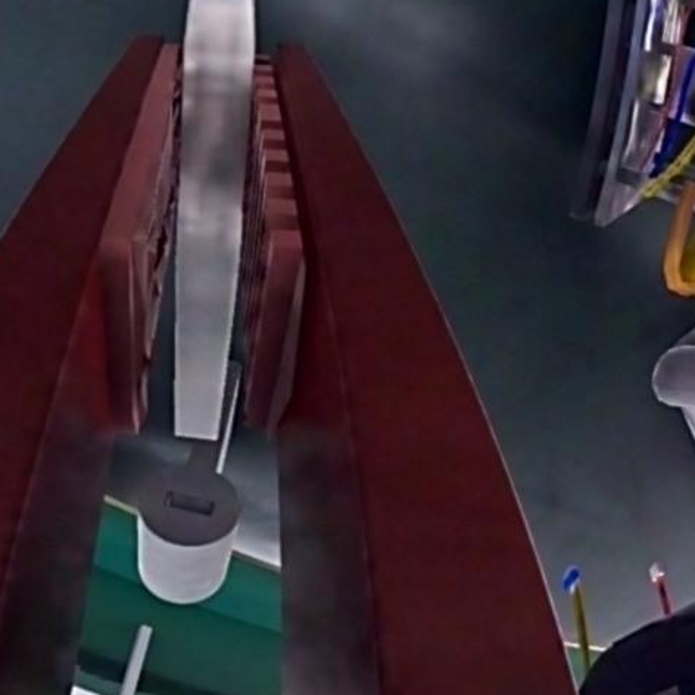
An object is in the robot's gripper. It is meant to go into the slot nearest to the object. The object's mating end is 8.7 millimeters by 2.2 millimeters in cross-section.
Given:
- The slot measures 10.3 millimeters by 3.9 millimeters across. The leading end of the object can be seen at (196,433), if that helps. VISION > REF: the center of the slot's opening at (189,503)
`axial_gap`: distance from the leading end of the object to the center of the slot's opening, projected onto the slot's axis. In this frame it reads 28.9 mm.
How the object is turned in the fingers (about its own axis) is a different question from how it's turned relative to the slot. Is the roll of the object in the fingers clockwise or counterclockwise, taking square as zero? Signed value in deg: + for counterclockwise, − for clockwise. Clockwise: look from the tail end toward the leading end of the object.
-3
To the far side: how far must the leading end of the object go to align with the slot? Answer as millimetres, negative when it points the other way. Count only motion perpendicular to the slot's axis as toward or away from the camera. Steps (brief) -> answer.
Leading end at (196,433), slot at (189,503)
Gap along the axis ≈ 28.9 mm
Pushed straight in, it lands at (188,510)
Its miss has a component of 7.0 px to the near side
Scale that way ≈ 3.51 px/mm
Offset = 7.0 / 3.51 = 2.0 mm
Answer: 2.0
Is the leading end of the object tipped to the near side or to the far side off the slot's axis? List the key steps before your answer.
If it were straight, the object would be seen about 40° from end-on
It's seen about 35° from end-on
Its tail end leans 40 - 35 = 5° to the near side, so its leading end points to the far side
Answer: far side
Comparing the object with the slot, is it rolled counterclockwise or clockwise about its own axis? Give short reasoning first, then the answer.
Across its leading end, its midline runs from (175,431) to (217,436)
Matched to the slot, that would run from (175,428) to (217,438)
So it's rolled about 8° counterclockwise
Answer: counterclockwise
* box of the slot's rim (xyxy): [166, 492, 213, 515]
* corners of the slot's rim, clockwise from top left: (170,492), (213,502), (209,515), (166,505)
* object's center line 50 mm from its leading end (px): (212,223)
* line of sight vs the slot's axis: 33 degrees
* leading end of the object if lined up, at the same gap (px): (198,426)
